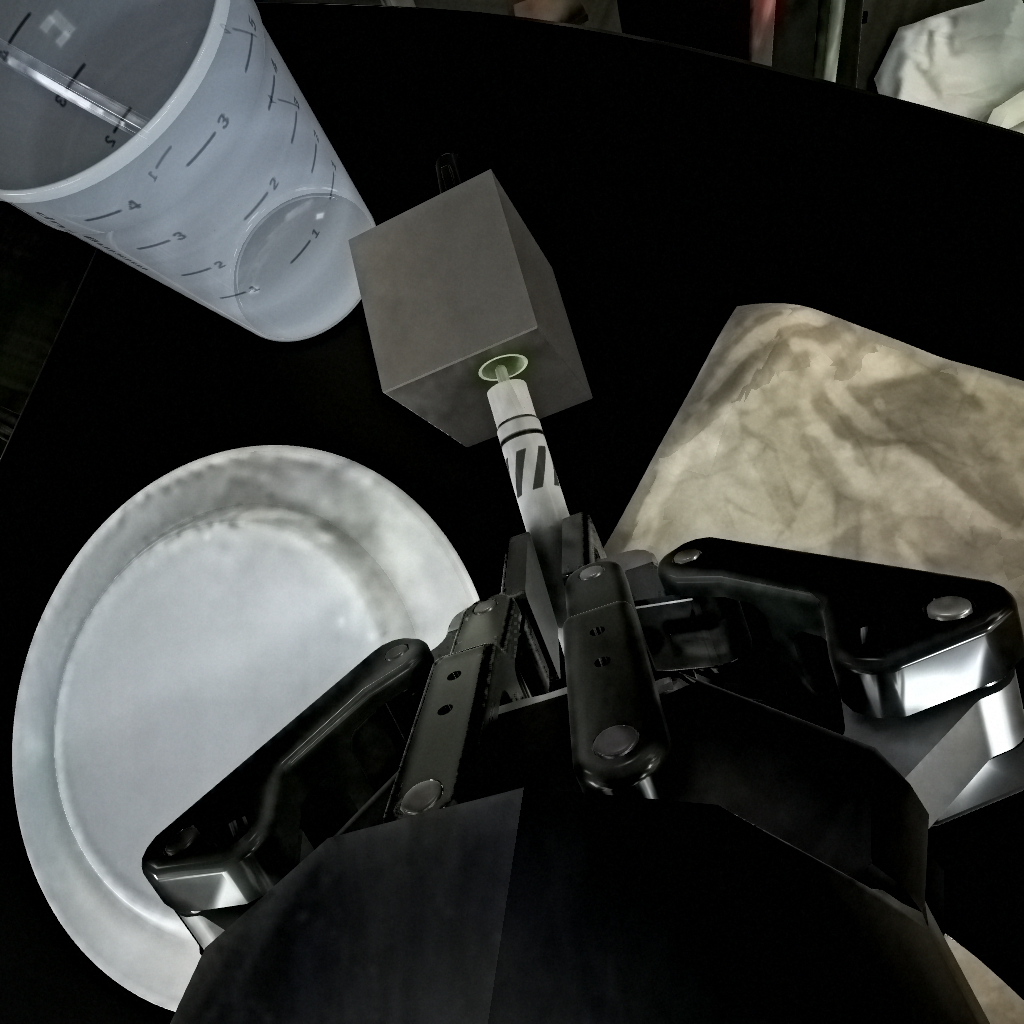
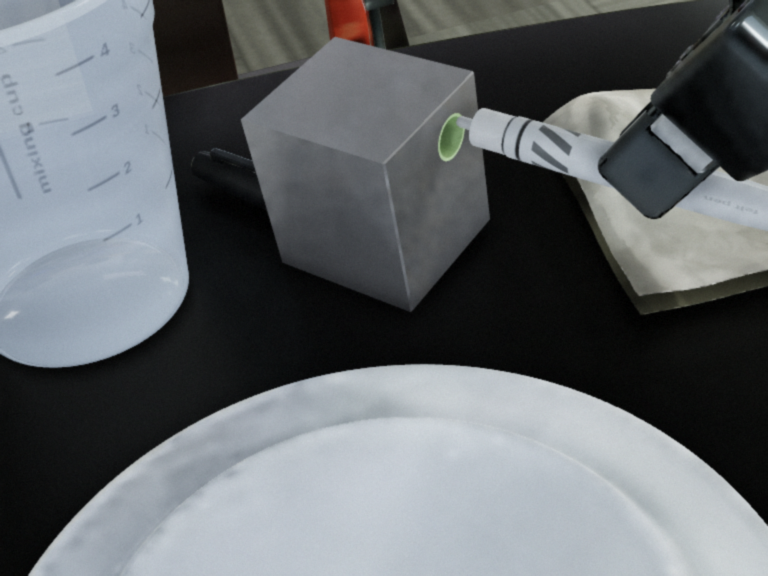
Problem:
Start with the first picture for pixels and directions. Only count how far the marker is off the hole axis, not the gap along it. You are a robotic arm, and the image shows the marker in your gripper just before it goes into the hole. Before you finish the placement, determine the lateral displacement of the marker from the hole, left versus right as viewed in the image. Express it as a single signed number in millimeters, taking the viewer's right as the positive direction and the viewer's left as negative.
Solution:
-1 mm

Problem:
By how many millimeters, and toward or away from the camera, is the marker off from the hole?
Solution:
6 mm toward the camera.

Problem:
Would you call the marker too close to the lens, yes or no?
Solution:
Yes
